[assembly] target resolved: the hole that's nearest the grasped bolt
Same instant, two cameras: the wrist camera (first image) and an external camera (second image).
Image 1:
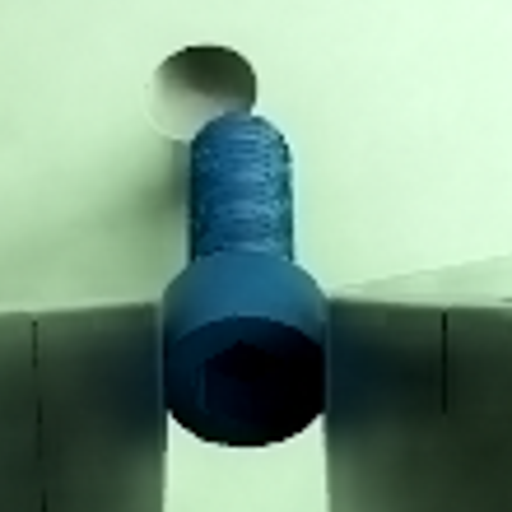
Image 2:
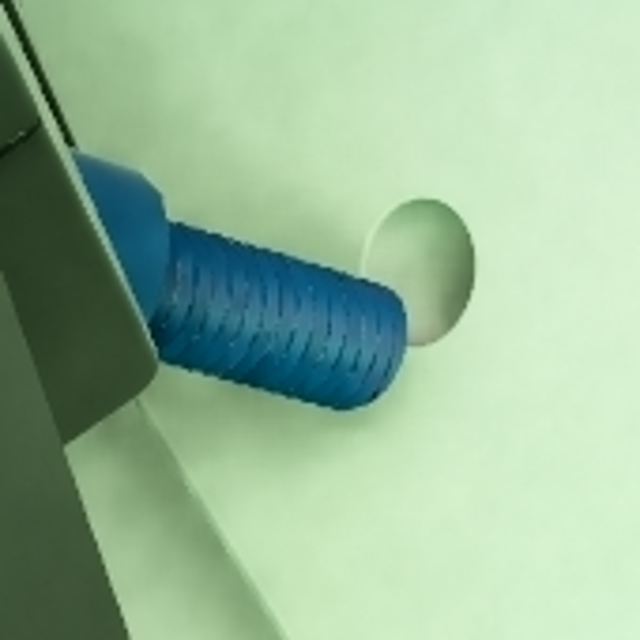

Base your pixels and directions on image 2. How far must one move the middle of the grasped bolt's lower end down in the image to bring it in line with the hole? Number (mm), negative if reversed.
-5.1
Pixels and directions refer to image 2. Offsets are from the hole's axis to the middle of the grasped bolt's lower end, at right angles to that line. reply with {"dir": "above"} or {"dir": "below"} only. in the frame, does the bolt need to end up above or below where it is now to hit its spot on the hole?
{"dir": "above"}
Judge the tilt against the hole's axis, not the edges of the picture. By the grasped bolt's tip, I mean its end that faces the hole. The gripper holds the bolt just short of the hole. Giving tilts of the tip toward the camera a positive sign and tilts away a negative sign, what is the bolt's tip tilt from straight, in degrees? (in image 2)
+7.7°
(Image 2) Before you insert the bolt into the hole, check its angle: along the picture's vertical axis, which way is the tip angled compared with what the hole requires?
Down
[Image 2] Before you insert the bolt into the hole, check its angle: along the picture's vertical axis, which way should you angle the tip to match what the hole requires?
Up
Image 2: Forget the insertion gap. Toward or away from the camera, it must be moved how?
Toward the camera
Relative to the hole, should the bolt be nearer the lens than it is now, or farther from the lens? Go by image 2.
Nearer
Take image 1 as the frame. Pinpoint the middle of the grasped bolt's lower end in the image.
[240, 154]
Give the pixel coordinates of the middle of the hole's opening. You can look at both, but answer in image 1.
[201, 94]
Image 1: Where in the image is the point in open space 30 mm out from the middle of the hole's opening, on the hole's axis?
[275, 321]
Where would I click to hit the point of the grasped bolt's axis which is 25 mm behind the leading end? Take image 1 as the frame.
[245, 352]
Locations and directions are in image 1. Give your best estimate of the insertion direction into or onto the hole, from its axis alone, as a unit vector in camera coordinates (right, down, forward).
[-0.23, -0.49, 0.84]
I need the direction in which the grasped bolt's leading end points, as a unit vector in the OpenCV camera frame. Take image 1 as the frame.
[-0.06, -0.51, 0.86]
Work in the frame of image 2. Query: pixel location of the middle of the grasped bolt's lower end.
[362, 348]
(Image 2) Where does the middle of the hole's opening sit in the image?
[416, 272]
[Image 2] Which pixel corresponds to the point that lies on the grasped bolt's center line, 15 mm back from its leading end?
[175, 294]
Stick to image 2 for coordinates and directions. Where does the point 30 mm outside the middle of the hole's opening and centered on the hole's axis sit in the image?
[66, 215]
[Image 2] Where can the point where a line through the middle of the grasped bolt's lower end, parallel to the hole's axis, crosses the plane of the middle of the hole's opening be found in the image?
[389, 352]
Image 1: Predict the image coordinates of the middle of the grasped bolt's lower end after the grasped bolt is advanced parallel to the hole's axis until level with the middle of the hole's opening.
[234, 136]
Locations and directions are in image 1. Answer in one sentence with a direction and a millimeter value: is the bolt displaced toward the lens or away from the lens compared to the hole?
It is displaced 5.0 mm away from the lens.
